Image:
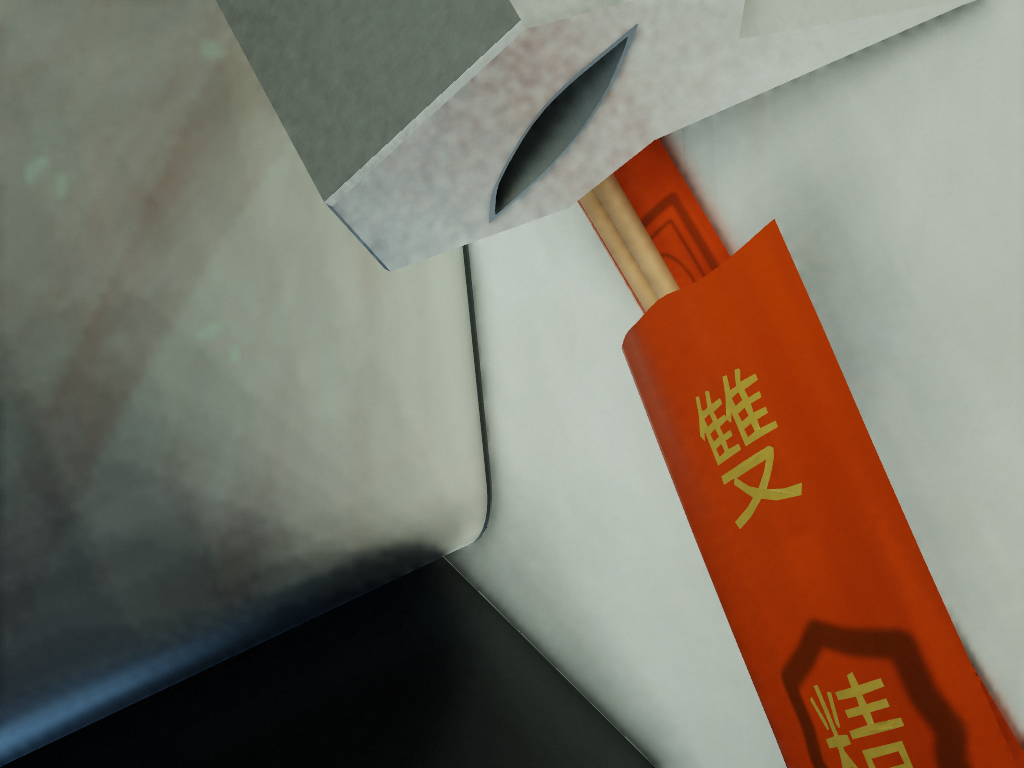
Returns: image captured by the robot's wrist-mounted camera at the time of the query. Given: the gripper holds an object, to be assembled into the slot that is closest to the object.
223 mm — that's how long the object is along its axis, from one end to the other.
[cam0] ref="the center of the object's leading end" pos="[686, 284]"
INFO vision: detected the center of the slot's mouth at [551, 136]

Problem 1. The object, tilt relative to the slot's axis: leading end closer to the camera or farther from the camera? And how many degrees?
farther, 7°

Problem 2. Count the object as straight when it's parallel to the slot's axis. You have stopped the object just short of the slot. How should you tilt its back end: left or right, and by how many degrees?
Right, 8°

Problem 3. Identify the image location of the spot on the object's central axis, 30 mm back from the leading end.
[816, 599]

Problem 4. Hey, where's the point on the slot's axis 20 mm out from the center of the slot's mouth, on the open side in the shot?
[658, 318]

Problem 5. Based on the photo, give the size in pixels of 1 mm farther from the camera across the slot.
3.6

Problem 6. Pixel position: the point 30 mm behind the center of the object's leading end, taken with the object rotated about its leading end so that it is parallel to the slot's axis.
[860, 578]

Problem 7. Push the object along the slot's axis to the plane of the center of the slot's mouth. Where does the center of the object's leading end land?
[587, 117]
